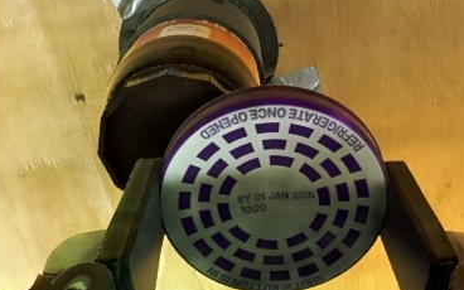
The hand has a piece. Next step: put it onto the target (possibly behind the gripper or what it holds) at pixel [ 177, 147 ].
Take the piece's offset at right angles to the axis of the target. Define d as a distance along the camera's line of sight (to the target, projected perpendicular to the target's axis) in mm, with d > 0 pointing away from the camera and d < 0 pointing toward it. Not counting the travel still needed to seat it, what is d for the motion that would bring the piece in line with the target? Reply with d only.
9
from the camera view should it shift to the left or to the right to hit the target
to the left
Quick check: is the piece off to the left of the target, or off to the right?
It's off to the right.
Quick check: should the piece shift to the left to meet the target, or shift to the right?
It should shift to the left.
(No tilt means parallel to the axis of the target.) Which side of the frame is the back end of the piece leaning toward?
Left
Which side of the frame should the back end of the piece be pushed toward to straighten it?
Right
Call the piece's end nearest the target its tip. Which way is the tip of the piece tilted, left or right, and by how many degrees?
Right, 4 degrees
